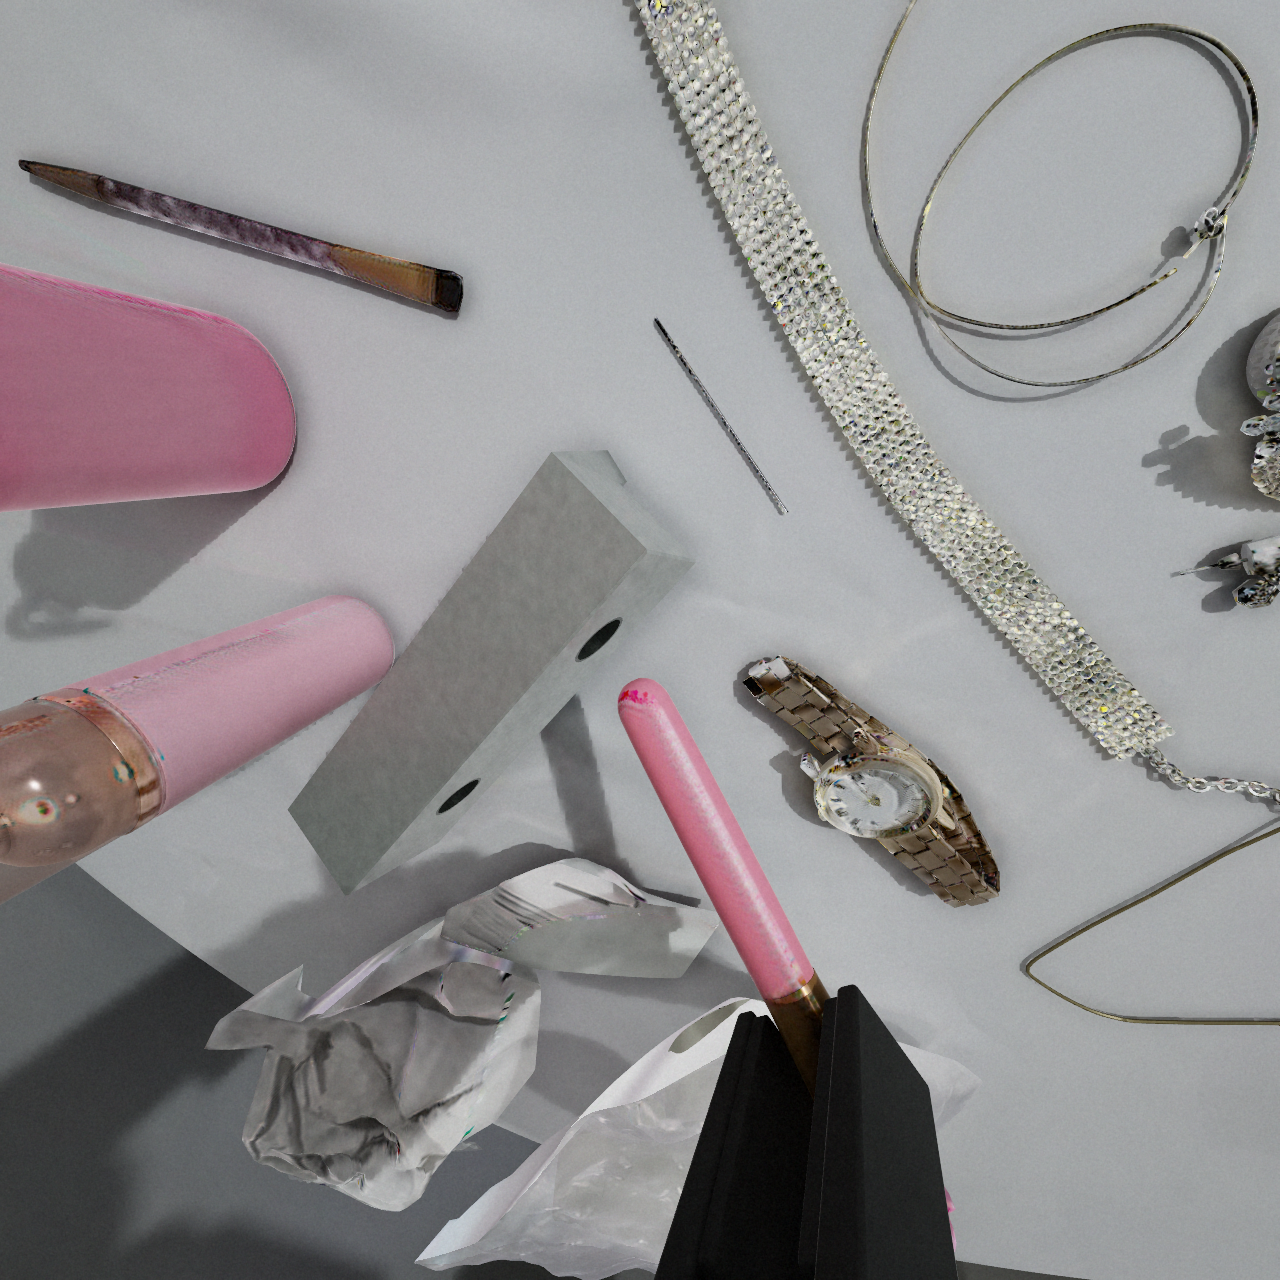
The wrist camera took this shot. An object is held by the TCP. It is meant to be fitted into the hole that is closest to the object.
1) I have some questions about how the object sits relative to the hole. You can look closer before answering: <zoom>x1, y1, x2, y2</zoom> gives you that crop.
<zoom>510, 570, 820, 880</zoom>
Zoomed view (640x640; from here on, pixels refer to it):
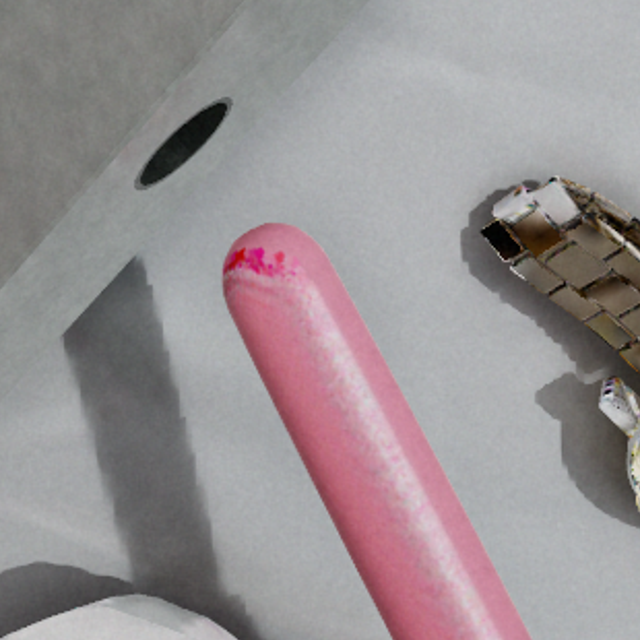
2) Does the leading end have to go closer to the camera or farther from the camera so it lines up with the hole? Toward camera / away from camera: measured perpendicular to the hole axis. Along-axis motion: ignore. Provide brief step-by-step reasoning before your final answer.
Leading end at (249, 229), hole at (183, 144)
Gap along the axis ≈ 13.1 mm
Pushed straight in, it lands at (175, 147)
Its miss has a component of 3.9 px closer to the camera
Scale that way ≈ 2.26 px/mm
Offset = 3.9 / 2.26 = 1.7 mm
Answer: Farther
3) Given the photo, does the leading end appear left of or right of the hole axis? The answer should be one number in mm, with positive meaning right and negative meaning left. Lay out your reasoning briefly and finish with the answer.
Leading end at (249, 229), hole at (183, 144)
Gap along the axis ≈ 13.1 mm
Pushed straight in, it lands at (175, 147)
Its miss has a component of 8.2 px left
Scale that way ≈ 8.57 px/mm
Offset = 8.2 / 8.57 = 1.0 mm
Answer: -1.0
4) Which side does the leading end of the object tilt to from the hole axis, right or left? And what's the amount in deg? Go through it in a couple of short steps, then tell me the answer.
Leading end at (249, 229)
30 mm back along its center line: (379, 473)
If it were straight, that would be at (433, 433)
The difference has a component of 66.5 px left
At about 9.34 px/mm, that's 66.5 / 9.34 = 7.1 mm
Its back end leans asin(7.1 / 30) = 14° that way, so its leading end points right
Answer: Right, 14°
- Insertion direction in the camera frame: [-0.66, -0.72, 0.21]
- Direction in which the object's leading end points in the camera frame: [-0.47, -0.85, 0.24]
